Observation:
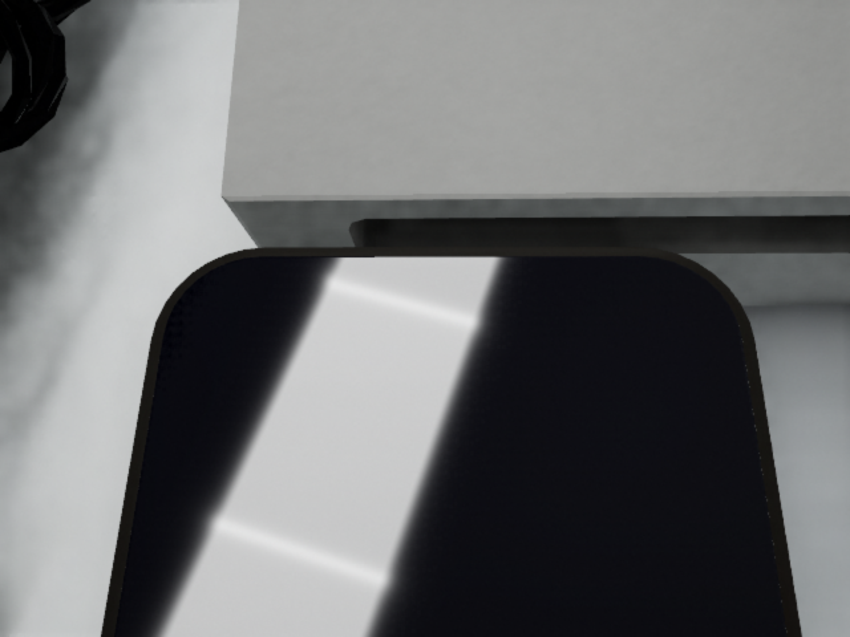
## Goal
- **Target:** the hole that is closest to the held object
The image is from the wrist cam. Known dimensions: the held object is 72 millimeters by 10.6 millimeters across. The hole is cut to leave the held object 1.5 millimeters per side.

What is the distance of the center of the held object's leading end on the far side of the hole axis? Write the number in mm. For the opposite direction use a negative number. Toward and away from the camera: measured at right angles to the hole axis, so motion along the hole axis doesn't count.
-9.7
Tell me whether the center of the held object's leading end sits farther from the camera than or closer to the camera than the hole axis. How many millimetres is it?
9.7 mm closer
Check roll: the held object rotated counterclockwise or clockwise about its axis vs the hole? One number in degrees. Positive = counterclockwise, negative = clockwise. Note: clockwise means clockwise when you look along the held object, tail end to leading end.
-1
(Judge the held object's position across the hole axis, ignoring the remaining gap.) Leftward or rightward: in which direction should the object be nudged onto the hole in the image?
Rightward
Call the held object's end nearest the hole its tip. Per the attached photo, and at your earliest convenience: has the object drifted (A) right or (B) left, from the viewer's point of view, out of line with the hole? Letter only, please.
B
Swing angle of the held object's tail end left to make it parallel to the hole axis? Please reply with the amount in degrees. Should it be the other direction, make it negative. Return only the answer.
+1
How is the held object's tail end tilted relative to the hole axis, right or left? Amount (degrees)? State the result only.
1° right
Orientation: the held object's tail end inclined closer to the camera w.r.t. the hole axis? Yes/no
Yes
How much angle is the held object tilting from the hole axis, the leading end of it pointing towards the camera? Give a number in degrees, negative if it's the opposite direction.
-8
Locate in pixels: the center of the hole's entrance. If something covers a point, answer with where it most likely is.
[621, 236]
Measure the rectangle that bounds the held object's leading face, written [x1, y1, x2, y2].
[217, 240, 686, 274]
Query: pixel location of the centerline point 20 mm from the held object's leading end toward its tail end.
[448, 408]
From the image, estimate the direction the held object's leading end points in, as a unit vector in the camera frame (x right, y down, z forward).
[0.02, -0.92, 0.40]
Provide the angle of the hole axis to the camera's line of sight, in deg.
69
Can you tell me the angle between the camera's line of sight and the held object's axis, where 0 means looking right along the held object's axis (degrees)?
62
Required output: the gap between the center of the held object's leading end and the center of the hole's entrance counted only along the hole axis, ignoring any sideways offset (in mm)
5.9
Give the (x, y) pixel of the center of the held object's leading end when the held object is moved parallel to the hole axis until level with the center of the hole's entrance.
[449, 215]
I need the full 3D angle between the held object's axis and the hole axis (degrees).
8
